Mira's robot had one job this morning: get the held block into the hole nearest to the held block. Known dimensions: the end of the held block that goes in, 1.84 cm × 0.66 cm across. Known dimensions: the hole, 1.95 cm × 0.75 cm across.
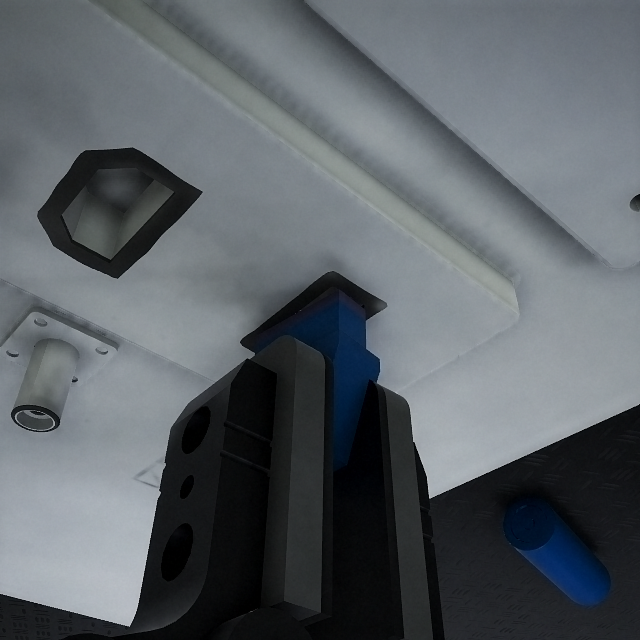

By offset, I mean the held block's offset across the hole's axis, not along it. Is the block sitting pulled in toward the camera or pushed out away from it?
Pulled in toward the camera, 2 mm.

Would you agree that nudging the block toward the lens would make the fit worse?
Yes

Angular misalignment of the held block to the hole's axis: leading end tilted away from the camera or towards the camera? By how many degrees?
1° towards

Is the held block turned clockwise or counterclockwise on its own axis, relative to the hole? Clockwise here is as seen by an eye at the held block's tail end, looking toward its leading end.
clockwise
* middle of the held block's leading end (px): (309,323)
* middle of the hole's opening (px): (309,325)
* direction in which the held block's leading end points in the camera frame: [0.03, -0.77, 0.64]
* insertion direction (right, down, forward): [0.01, -0.76, 0.65]
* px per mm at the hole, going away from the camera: 3.9
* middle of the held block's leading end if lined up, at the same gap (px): (309,330)
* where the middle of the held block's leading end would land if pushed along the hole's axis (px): (309,317)
